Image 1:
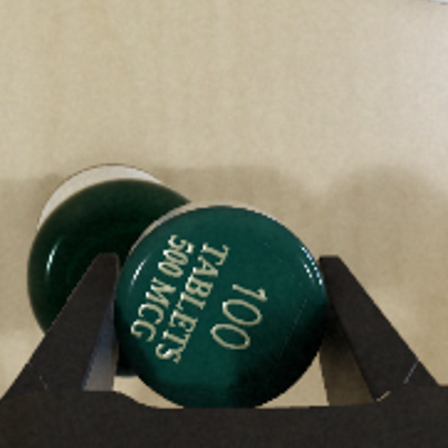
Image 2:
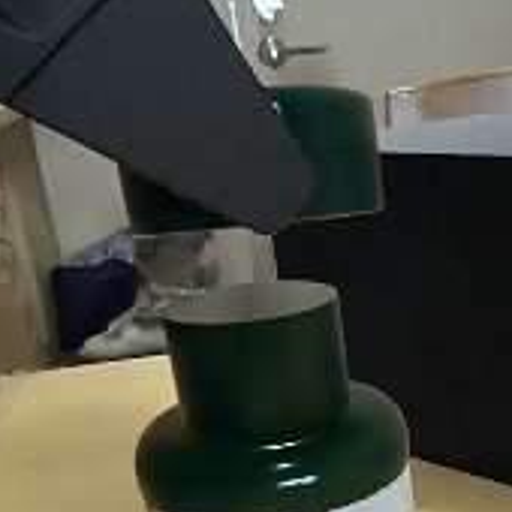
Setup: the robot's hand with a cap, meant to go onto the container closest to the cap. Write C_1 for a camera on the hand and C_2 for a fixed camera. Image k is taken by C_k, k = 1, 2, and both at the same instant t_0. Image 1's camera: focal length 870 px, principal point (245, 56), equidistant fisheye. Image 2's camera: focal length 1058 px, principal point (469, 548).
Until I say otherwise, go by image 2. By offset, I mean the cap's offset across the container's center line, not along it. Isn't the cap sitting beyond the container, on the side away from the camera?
No
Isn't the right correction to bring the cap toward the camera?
No
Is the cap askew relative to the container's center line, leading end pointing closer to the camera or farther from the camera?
closer
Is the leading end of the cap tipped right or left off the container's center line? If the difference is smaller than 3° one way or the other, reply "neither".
neither
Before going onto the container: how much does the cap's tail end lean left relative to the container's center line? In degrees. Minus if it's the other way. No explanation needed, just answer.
0
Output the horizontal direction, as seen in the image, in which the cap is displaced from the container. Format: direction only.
right
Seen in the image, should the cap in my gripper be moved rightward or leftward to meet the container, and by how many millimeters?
Leftward, 4 mm
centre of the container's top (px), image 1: (136, 301)
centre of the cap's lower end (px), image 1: (217, 295)
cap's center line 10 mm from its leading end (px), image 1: (219, 305)
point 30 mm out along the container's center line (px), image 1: (149, 333)
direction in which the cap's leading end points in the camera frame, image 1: [-0.07, 0.07, 1.00]
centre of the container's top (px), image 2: (250, 300)
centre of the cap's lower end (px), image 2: (260, 224)
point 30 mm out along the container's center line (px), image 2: (220, 118)
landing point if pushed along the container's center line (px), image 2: (275, 318)
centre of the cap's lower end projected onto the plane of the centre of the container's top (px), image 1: (206, 282)
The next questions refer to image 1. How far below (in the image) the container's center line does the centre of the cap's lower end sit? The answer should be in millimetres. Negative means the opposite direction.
-4
